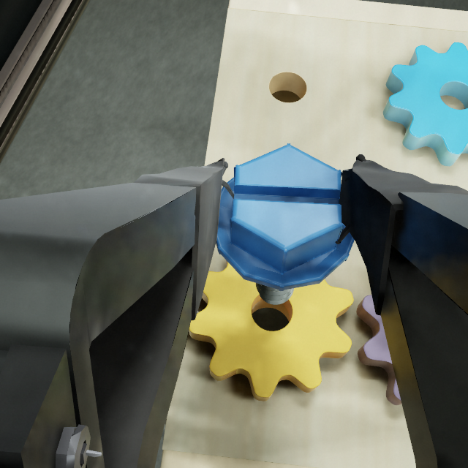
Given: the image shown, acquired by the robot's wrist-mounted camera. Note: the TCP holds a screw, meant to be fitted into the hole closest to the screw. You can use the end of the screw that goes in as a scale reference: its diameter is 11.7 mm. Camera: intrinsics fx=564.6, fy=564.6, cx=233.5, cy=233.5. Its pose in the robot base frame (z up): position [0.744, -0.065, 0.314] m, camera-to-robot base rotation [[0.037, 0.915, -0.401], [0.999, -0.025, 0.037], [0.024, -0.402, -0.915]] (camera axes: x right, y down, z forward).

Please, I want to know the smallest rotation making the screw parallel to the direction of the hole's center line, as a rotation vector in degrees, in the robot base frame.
[-2, 2, 0]
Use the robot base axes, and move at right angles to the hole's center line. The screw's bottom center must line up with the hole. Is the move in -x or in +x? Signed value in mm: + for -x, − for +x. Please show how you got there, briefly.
Move right ≈ 0.8 mm, along [0.34, 0.94, 0.00]
Move away from the camera ≈ -3.3 mm, along [-0.94, 0.34, 0.00]
x: 0.8 × 0.34 + -3.3 × -0.94 = 3.4 mm
Answer: -3.4
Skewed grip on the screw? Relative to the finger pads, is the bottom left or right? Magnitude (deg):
Left, 1°
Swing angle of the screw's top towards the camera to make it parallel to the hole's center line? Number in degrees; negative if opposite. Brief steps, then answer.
Bottom at [275, 289]
50 mm back along its center line: [286, 213]
If it were straight, that would be at [296, 219]
The difference has a component of 3.9 px away from the camera
At about 3.97 px/mm, that's 3.9 / 3.97 = 1.0 mm
Its top leans asin(1.0 / 50) = 1° that way, so its bottom points towards the camera
Answer: +1
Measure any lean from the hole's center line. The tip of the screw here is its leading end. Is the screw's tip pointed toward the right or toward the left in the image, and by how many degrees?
Toward the right, 3°
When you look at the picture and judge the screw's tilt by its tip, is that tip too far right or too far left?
The tip is too far right.
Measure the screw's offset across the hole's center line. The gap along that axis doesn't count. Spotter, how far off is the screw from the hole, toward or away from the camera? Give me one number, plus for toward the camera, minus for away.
-3.3 mm
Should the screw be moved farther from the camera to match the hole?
No
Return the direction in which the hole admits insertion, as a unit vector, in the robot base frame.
[0.00, 0.00, -1.00]
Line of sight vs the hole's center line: 17°
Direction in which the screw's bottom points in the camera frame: [0.02, 0.43, 0.90]
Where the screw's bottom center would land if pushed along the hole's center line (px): [272, 300]
